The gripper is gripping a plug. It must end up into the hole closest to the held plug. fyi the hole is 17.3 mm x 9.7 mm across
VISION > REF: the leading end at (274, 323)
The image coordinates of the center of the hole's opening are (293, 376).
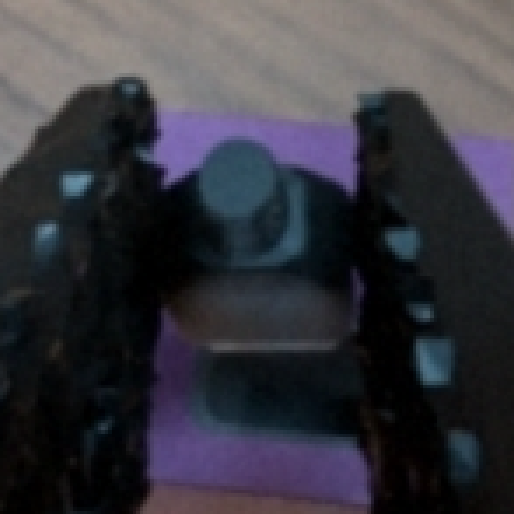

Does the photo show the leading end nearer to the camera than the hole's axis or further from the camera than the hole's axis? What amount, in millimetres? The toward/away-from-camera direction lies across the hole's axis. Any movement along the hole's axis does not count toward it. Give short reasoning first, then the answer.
Leading end at (274, 323), hole at (293, 376)
Gap along the axis ≈ 12.0 mm
Pushed straight in, it lands at (284, 360)
Its miss has a component of 17.8 px further from the camera
Scale that way ≈ 10.66 px/mm
Offset = 17.8 / 10.66 = 1.7 mm
Final answer: further, 1.7 mm
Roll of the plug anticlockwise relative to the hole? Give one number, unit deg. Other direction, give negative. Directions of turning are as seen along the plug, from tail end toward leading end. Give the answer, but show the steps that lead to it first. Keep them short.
Across its leading end, its midline runs from (212, 324) to (336, 322)
Matched to the hole, that would run from (213, 316) to (336, 330)
So it's rolled about 7° anticlockwise
Final answer: 7
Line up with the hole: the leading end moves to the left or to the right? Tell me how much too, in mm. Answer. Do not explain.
right, 0.5 mm
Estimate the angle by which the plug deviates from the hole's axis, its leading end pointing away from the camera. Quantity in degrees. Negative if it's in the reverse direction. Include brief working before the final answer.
If it were straight, the plug would be seen about 17° from end-on
It's seen about 12° from end-on
Its tail end leans 17 - 12 = 5° nearer to the camera, so its leading end points further from the camera
Final answer: 5
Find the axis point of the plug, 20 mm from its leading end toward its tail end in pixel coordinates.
(260, 268)
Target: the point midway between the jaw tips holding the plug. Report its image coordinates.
(255, 151)
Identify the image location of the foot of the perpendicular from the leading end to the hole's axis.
(284, 339)
